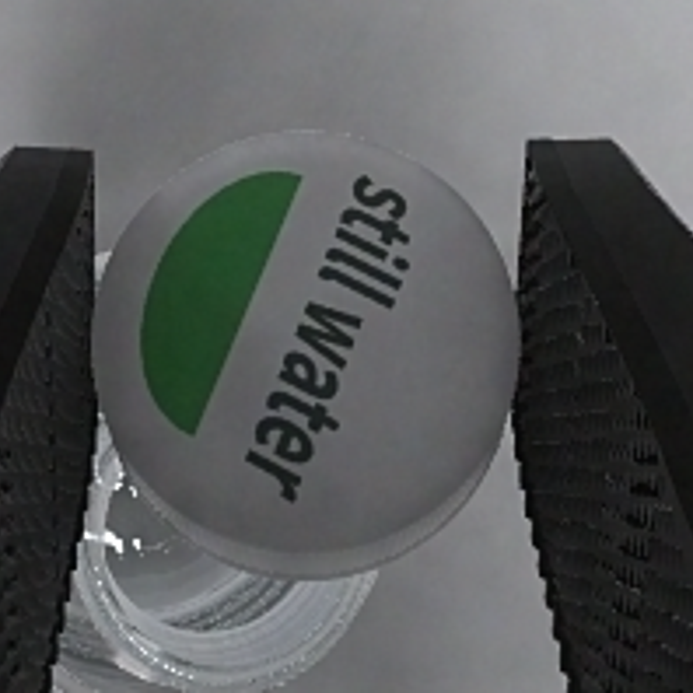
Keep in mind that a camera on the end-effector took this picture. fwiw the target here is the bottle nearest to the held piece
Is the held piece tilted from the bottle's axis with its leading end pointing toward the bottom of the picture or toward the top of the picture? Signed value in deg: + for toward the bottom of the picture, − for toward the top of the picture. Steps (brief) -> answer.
Leading end at (306, 369)
10 mm back along its center line: (305, 332)
If it were straight, that would be at (328, 371)
The difference has a component of 38.8 px toward the top of the picture
At about 14.24 px/mm, that's 38.8 / 14.24 = 2.7 mm
Its rear end leans asin(2.7 / 10) = 16° that way, so its leading end points toward the bottom of the picture
=> +16
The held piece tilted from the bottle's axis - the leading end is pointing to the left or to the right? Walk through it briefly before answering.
Leading end at (306, 369)
10 mm back along its center line: (305, 332)
If it were straight, that would be at (328, 371)
The difference has a component of 21.5 px to the left
At about 13.74 px/mm, that's 21.5 / 13.74 = 1.6 mm
Its rear end leans asin(1.6 / 10) = 9° that way, so its leading end points to the right
=> right
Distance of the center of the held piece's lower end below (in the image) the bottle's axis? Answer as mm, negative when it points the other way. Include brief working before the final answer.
Leading end at (306, 369), bottle at (230, 534)
Gap along the axis ≈ 19.3 mm
Pushed straight on, it lands at (273, 366)
Its miss has a component of 167.5 px toward the top of the picture
Scale that way ≈ 11.81 px/mm
Offset = 167.5 / 11.81 = 14.2 mm
=> -14.2
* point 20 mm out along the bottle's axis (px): (260, 563)
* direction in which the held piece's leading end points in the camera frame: [0.00, 0.47, 0.88]
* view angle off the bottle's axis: 9°
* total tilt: 18°
